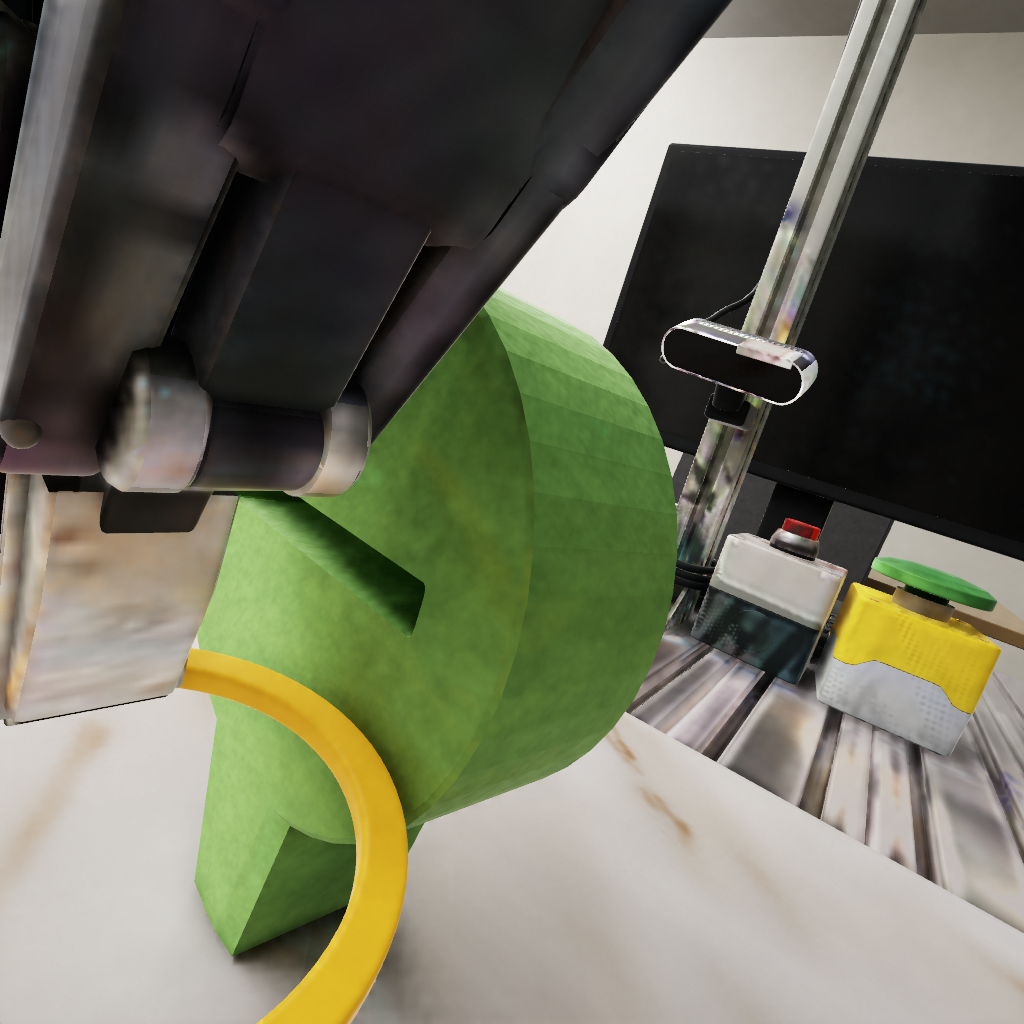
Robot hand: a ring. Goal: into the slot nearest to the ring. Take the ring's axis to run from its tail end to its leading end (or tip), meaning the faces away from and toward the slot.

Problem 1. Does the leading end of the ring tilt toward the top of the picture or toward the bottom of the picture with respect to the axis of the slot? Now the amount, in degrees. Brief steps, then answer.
Leading end at (369, 753)
30 mm back along its center line: (134, 826)
If it were straight, that would be at (136, 811)
The difference has a component of 16.3 px toward the bottom of the picture
At about 9.93 px/mm, that's 16.3 / 9.93 = 1.6 mm
Its tail end leans asin(1.6 / 30) = 3° that way, so its leading end points toward the top of the picture
Answer: up, 3°
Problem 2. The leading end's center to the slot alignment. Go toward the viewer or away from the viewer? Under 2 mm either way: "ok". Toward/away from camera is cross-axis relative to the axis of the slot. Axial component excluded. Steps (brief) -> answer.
Leading end at (369, 753), slot at (310, 531)
Gap along the axis ≈ 0.5 mm
Pushed straight in, it lands at (372, 753)
Its miss has a component of 56.9 px toward the viewer
Scale that way ≈ 3.62 px/mm
Offset = 56.9 / 3.62 = 15.7 mm
Answer: away
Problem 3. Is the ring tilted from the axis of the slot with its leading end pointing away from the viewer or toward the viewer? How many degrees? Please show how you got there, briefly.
If it were straight, the ring would be seen about 55° from end-on
It's seen about 57° from end-on
Its tail end leans 57 - 55 = 2° away from the viewer, so its leading end points toward the viewer
Answer: toward, 2°
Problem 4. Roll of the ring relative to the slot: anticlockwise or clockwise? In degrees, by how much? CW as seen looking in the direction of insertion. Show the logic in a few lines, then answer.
Across its leading end, its midline runs from (338, 710) to (405, 802)
Matched to the slot, that would run from (336, 717) to (408, 794)
So it's rolled about 8° clockwise
Answer: clockwise, 8°
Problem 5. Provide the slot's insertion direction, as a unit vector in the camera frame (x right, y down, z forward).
[0.67, 0.08, 0.74]
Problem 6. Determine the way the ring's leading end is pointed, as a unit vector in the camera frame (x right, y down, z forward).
[0.68, 0.02, 0.73]
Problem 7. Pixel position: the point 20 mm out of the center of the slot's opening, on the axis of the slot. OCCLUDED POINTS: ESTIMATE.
(185, 523)
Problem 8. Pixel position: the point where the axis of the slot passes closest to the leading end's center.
(307, 531)
